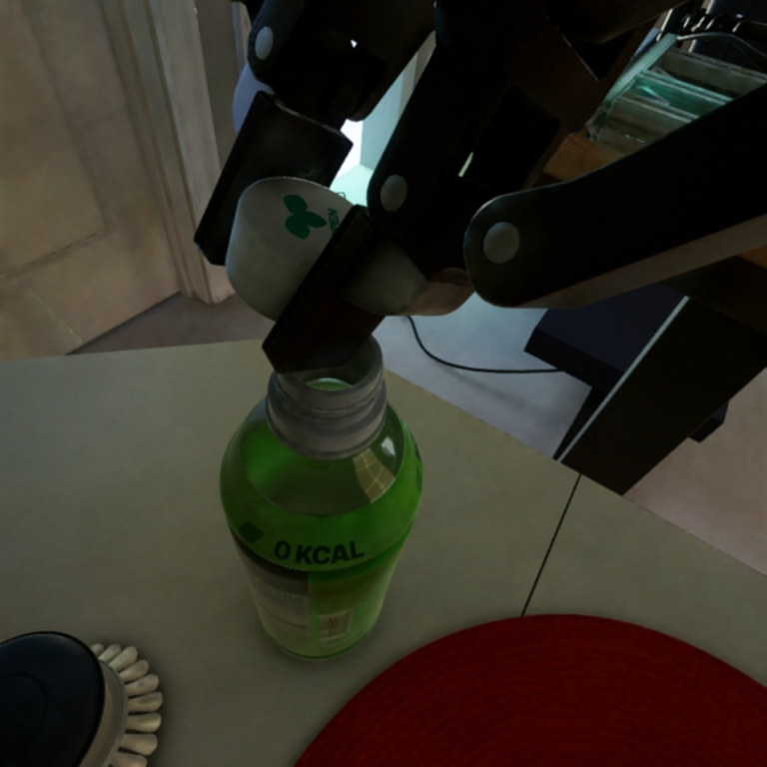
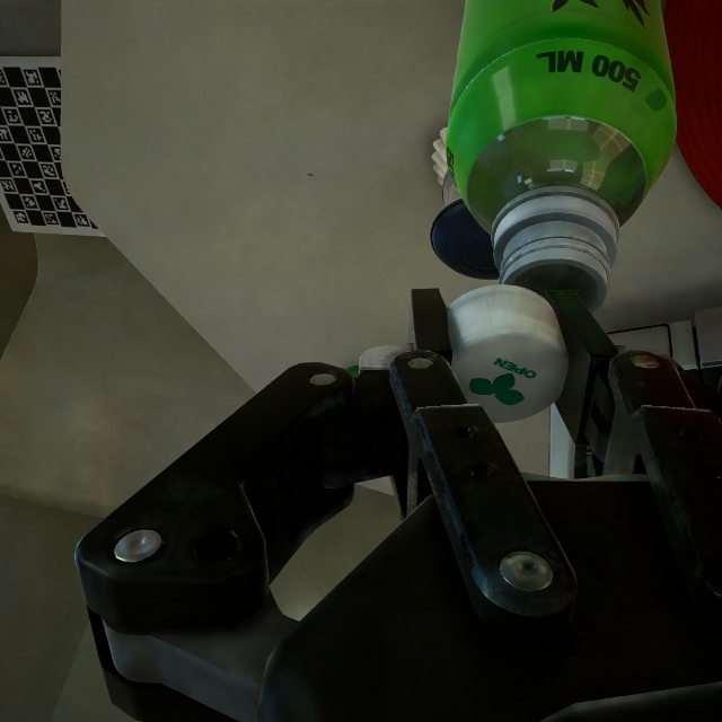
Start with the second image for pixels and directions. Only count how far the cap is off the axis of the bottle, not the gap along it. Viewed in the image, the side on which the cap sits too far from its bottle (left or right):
Left
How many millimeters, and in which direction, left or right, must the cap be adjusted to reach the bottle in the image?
13.7 mm, right
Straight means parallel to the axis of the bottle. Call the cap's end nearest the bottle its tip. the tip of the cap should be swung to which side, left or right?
right
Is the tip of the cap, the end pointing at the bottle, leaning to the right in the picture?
No
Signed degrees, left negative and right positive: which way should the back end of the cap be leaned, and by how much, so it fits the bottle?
-11°
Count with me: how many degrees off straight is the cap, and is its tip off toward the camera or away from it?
13 degrees, away from the camera.
